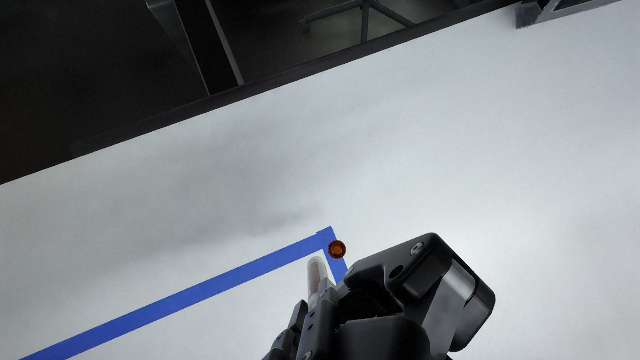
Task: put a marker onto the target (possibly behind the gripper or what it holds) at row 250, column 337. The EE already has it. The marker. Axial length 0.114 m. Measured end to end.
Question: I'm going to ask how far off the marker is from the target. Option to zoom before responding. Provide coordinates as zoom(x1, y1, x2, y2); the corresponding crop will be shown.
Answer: zoom(270, 230, 370, 330)
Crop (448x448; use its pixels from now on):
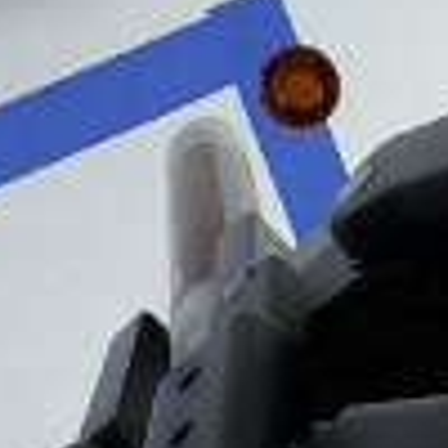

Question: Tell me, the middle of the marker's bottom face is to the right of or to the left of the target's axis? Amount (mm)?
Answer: 21.9 mm left

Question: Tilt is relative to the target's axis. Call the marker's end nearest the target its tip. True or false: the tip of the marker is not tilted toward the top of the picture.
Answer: False

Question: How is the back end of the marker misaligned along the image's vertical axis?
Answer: Tilted down

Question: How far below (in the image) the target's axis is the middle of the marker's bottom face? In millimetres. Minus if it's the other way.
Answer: 13.2

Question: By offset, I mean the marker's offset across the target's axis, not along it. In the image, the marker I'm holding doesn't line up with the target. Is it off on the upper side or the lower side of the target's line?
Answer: lower

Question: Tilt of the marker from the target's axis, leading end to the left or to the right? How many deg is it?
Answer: 0.2° left
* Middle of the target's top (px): x=302, y=90
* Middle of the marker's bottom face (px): x=207, y=157
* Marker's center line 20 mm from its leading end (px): x=211, y=189
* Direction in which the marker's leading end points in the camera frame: [-0.06, 0.02, 1.00]
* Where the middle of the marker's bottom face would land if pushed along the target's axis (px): x=205, y=151
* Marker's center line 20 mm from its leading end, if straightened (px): x=210, y=175
